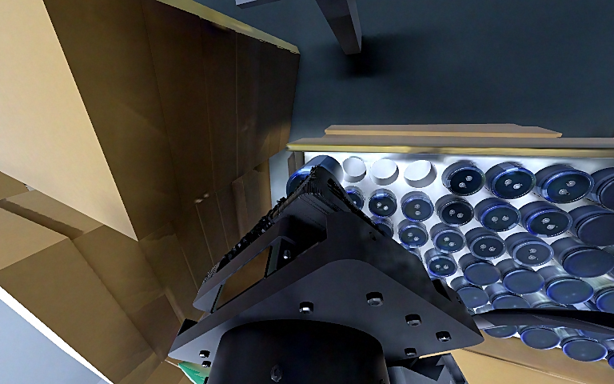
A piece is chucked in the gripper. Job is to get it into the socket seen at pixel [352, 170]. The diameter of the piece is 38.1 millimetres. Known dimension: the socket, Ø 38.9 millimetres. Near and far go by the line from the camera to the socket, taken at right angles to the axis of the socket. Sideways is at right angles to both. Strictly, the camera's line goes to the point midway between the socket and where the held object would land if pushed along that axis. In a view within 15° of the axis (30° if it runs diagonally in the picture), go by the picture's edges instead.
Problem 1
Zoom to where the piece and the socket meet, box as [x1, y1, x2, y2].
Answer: [290, 100, 400, 210]
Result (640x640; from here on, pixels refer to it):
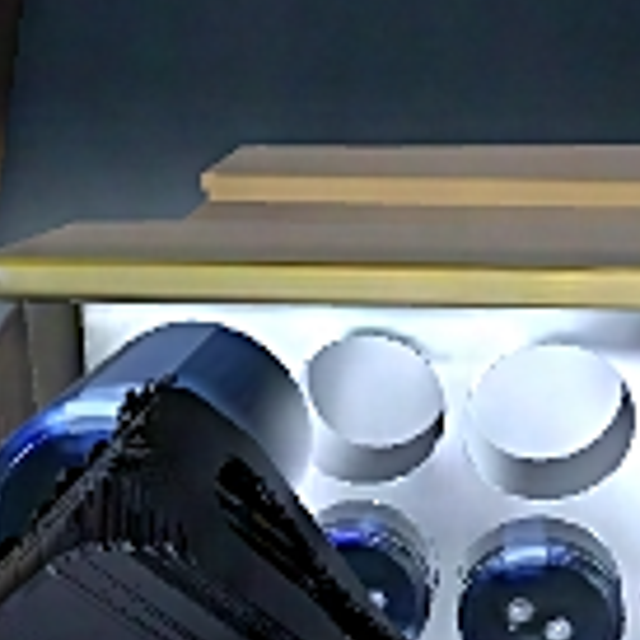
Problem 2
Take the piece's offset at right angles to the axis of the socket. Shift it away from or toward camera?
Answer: Away
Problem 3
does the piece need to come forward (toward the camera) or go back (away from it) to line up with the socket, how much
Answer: back, 16 mm
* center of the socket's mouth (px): (365, 412)
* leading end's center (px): (197, 433)
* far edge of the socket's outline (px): (328, 476)
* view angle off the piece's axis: 22 degrees
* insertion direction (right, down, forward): [0.31, -0.37, 0.87]
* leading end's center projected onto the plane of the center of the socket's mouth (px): (298, 306)
